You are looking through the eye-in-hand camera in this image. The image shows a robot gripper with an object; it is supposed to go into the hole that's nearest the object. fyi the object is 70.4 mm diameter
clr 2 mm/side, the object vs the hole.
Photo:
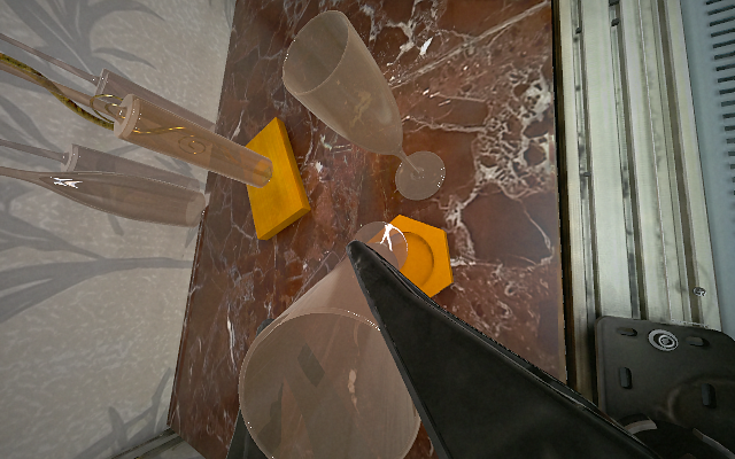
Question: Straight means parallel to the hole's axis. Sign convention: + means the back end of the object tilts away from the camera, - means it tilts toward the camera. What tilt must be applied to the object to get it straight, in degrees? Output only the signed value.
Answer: +25

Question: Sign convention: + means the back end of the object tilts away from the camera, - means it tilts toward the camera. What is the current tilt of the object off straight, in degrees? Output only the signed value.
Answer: -25

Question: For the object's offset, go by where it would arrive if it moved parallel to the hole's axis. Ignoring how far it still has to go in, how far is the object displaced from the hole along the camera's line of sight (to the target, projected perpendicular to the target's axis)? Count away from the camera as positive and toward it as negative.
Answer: +27 mm

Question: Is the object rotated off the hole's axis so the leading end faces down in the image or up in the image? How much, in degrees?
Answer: 9° up

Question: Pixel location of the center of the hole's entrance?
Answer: [404, 260]

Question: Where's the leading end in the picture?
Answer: [379, 249]

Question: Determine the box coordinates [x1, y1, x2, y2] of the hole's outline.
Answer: [377, 231, 433, 291]

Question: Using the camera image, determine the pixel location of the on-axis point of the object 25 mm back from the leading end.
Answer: [378, 252]

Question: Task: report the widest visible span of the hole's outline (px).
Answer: 59

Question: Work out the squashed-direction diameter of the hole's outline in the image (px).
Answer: 56

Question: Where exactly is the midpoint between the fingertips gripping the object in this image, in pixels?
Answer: [317, 290]

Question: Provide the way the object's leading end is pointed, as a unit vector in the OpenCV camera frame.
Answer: [0.10, -0.06, 0.99]

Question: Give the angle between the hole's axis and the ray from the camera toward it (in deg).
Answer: 20

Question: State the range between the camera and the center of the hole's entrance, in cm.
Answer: 30.7 cm

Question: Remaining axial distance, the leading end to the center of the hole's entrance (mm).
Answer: Unclear from this far: about 9 to 40 mm. A closer look would help.

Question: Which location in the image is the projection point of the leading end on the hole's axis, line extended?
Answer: [398, 260]

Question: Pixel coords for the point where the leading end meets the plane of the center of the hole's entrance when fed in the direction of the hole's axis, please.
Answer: [386, 250]

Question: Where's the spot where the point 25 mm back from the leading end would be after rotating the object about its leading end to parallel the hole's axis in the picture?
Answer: [370, 248]
